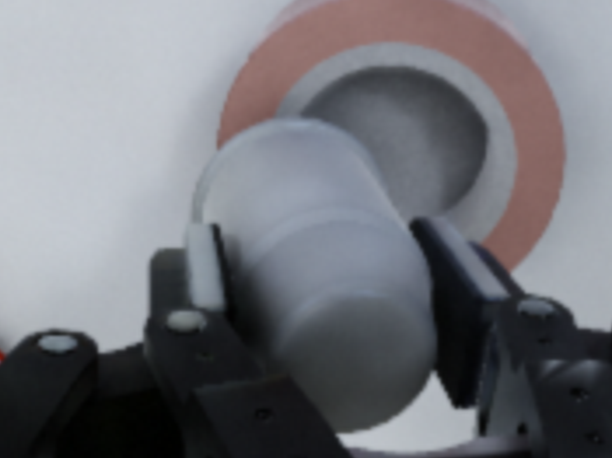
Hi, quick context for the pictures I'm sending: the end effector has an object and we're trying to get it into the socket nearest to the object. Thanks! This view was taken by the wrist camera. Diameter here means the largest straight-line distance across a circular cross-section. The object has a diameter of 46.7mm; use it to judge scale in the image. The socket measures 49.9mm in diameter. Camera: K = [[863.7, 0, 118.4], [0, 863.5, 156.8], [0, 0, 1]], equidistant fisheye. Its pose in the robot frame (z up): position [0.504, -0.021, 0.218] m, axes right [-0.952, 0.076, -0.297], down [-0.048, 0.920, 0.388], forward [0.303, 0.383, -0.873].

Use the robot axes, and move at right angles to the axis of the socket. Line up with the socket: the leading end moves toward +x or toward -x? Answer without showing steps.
-x
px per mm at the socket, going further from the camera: 3.9
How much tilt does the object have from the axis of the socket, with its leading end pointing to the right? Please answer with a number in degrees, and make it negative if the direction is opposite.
-14.9
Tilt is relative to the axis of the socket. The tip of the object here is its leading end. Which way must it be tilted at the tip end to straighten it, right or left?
right
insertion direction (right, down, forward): [0.30, -0.39, 0.87]
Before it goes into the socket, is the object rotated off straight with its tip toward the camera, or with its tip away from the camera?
It's rotated with its tip away from the camera.
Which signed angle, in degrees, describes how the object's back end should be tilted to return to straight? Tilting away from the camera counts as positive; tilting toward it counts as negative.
+8.0°
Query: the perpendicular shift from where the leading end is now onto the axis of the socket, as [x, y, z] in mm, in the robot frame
[-23.1, -8.8, 0.0]
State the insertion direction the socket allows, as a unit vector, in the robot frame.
[0.00, 0.00, -1.00]
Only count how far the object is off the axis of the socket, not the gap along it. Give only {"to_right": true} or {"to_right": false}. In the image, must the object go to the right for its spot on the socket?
{"to_right": true}
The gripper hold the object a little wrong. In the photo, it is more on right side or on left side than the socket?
Left side
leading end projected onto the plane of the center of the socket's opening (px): (293, 195)
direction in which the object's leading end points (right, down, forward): [0.03, -0.29, 0.96]
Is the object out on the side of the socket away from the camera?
Yes
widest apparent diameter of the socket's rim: 208 px
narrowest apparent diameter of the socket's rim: 193 px
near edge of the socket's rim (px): (407, 66)
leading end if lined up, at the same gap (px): (390, 182)
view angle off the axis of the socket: 23.5°
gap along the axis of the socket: 8.8 mm
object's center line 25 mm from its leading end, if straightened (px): (274, 264)
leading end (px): (289, 211)
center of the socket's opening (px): (390, 167)
